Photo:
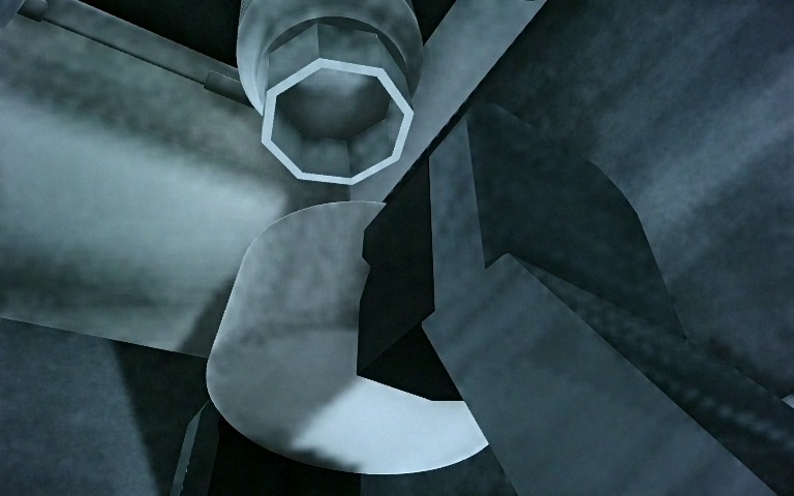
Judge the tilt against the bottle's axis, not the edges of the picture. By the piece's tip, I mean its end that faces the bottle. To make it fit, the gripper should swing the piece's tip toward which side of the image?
Left
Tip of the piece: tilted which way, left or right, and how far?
11° to the right
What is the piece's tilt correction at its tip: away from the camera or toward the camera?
The tip needs 2° toward the camera.
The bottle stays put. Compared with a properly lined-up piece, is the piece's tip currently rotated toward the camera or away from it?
The tip is rotated 2° away from the camera.
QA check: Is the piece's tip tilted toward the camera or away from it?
The tip is tilted 2° away from the camera.
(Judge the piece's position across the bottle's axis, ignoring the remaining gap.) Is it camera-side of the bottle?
Yes.
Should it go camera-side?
No.
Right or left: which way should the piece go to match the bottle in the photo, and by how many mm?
Left, 2.2 mm
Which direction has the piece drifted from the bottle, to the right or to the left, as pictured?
It has drifted to the right.
